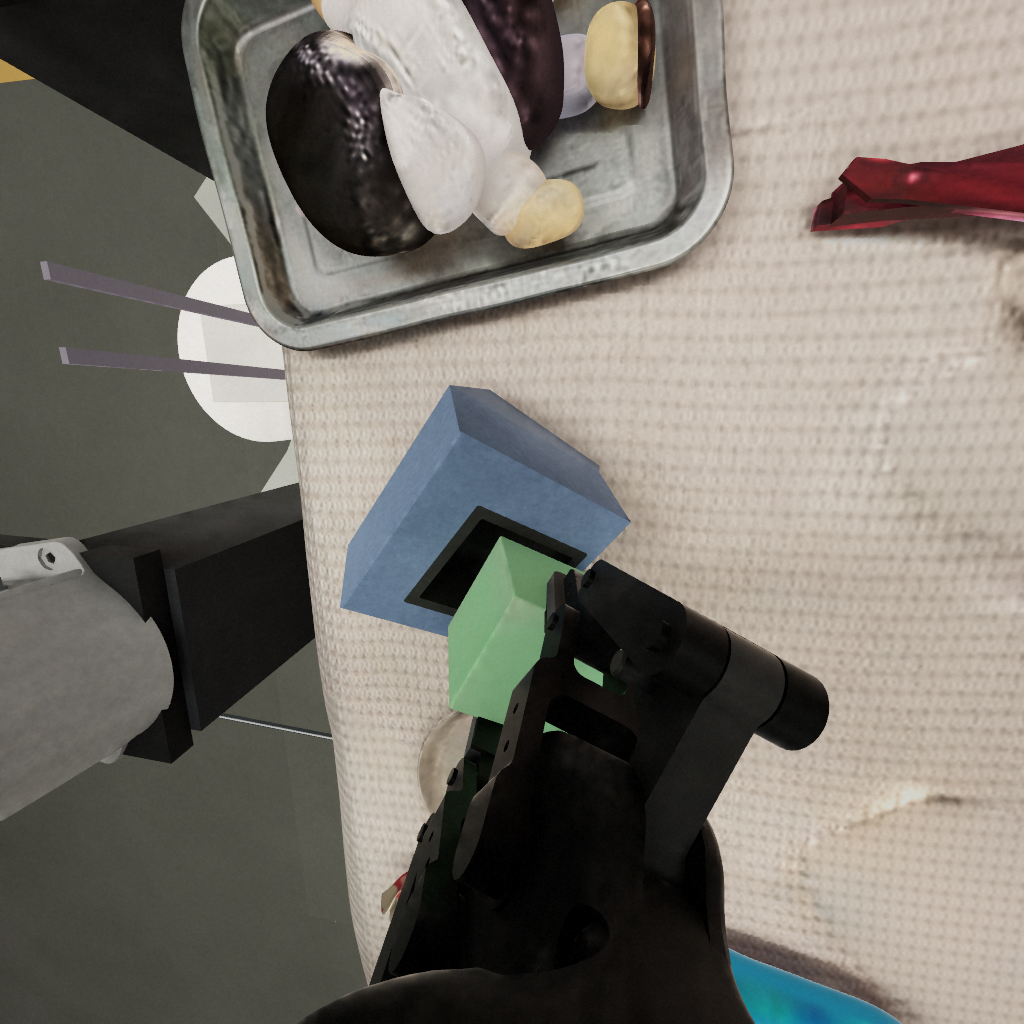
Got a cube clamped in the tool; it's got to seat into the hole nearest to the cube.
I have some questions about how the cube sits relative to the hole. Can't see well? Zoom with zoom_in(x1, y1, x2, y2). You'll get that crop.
zoom_in(300, 410, 680, 790)
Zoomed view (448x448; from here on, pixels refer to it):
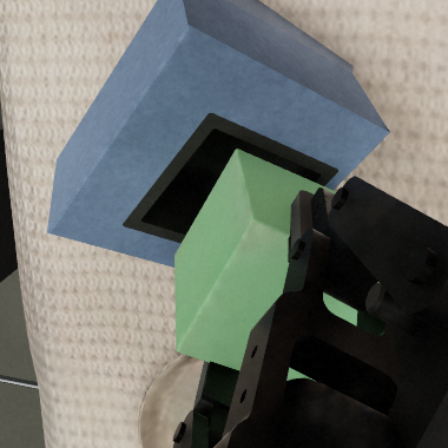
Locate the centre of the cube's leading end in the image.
[262, 226]
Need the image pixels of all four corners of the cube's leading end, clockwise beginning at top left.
[235, 145], [351, 198], [286, 297], [173, 255]
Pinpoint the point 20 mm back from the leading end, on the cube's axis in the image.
[270, 258]
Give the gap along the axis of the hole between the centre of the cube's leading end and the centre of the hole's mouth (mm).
11.9
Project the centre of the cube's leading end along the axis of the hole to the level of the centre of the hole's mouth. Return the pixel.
[256, 203]
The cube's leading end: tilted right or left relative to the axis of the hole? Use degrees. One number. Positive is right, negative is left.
1.1
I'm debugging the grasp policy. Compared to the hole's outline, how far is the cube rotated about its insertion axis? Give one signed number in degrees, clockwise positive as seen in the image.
-4.8°
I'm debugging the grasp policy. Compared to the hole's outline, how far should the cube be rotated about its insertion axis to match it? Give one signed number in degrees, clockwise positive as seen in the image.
4.8°
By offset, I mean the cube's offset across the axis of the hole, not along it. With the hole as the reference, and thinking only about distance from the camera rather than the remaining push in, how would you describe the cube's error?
Further from the camera than the target
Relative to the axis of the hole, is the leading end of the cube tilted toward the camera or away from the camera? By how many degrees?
17.1° away
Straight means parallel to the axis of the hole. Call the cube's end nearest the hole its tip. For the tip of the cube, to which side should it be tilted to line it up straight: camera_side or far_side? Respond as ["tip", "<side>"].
["tip", "camera_side"]
